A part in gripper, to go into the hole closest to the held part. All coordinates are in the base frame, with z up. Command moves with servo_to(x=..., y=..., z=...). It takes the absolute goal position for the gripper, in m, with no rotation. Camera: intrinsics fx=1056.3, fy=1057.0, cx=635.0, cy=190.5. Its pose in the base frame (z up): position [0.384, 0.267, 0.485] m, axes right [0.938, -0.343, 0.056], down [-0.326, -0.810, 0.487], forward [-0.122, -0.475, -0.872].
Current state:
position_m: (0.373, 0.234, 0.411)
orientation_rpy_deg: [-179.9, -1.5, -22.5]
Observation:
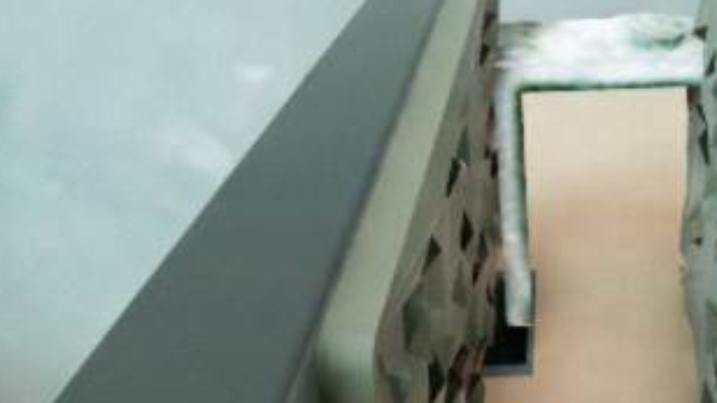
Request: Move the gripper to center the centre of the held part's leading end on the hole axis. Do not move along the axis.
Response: servo_to(x=0.372, y=0.235, z=0.411)
